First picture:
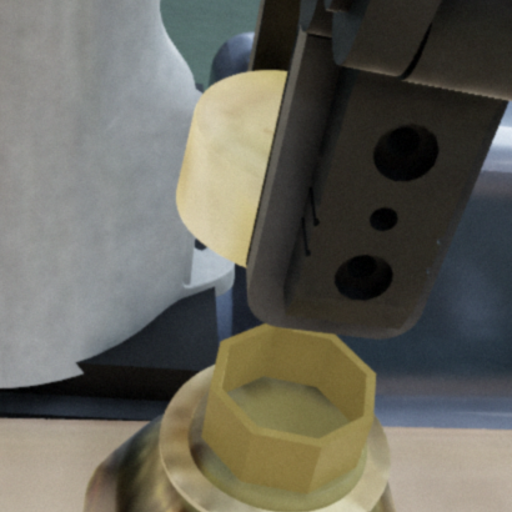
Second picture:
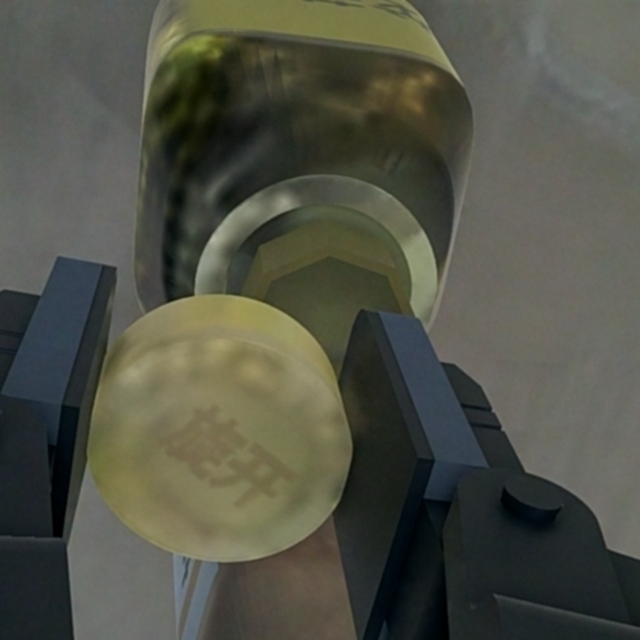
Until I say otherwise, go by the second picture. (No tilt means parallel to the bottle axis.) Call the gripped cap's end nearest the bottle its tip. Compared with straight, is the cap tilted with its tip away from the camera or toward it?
It's tilted with its tip away from the camera.
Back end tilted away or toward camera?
toward
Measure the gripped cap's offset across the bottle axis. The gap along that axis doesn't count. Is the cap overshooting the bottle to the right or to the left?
left
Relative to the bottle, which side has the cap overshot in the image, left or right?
Left
